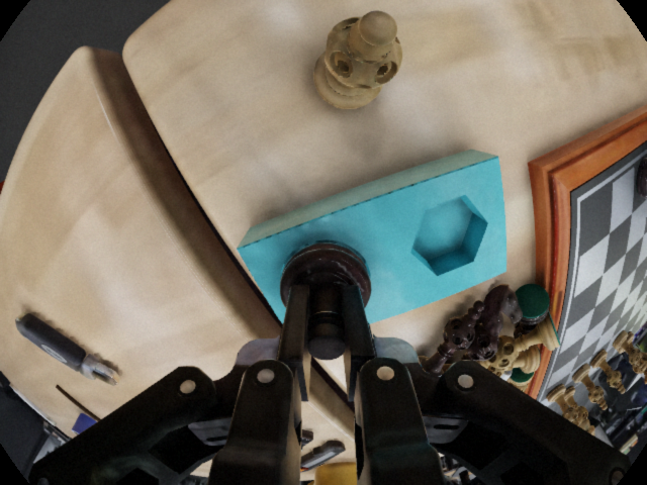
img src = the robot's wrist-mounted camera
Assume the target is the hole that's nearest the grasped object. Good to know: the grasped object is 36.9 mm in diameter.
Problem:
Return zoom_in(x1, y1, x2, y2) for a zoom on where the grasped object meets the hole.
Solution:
zoom_in(190, 200, 390, 400)
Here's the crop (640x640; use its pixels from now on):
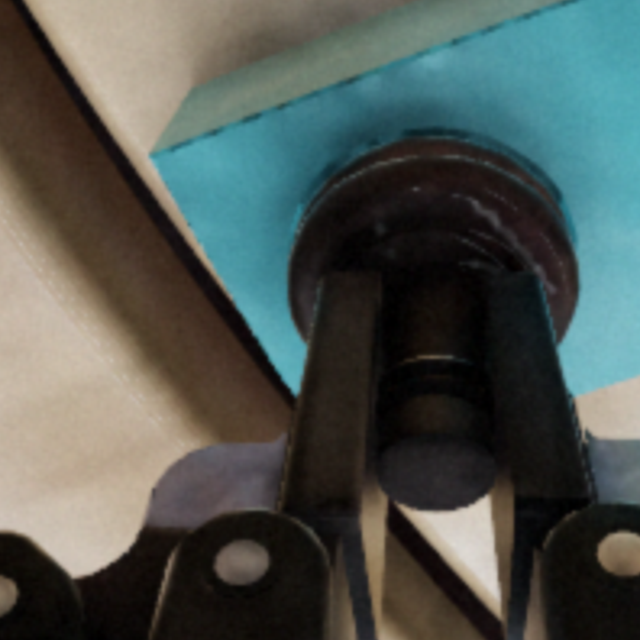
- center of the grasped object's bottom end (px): [432, 256]
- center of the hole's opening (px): [432, 262]
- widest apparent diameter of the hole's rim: 289 px
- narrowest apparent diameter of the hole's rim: 242 px
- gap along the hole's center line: 2.4 mm
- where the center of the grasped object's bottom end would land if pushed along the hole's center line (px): [432, 246]
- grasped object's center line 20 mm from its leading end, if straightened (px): [434, 354]
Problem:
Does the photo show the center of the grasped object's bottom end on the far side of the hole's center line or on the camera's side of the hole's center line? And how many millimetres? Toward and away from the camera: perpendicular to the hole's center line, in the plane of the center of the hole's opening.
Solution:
2.5 mm to the camera's side
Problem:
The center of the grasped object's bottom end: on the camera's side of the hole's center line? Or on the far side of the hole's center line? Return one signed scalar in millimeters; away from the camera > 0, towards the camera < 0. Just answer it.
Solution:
-2.5
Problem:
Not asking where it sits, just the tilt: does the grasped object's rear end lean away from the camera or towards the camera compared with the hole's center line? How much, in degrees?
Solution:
0°
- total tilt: 0°
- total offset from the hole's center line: 2.5 mm
